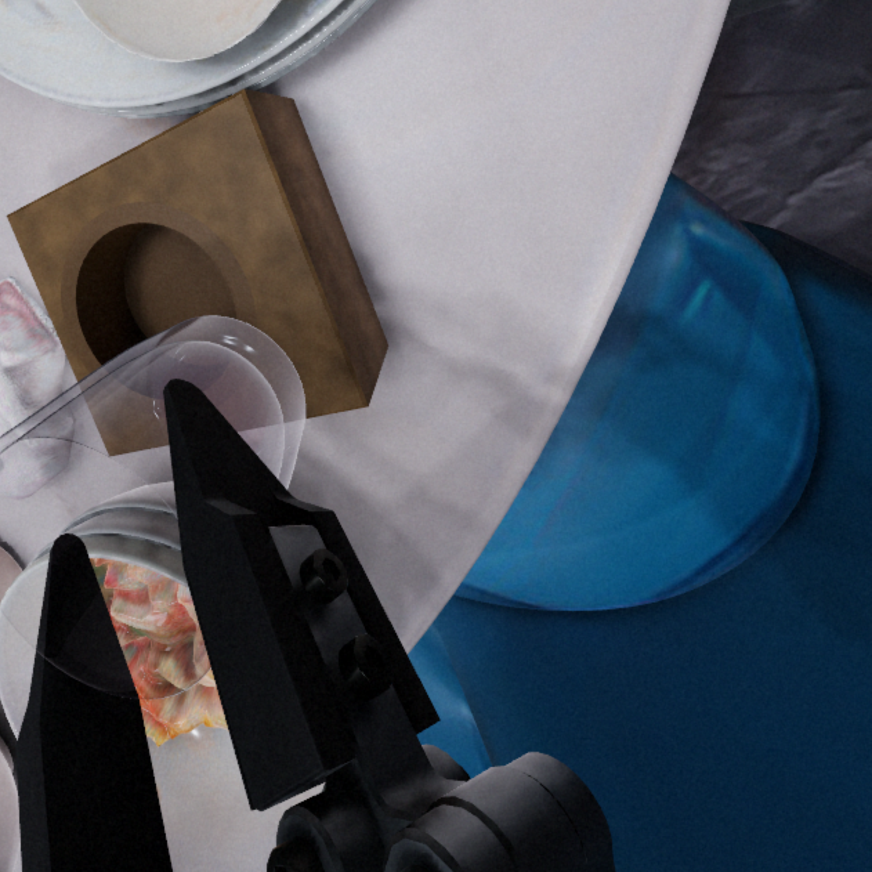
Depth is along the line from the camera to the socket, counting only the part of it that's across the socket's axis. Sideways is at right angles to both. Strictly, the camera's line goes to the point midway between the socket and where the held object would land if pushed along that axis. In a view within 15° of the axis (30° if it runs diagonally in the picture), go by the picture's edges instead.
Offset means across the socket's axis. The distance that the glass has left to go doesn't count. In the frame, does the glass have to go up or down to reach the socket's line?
It has to go up in the frame.

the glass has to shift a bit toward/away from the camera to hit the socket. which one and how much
away, 3.3 mm
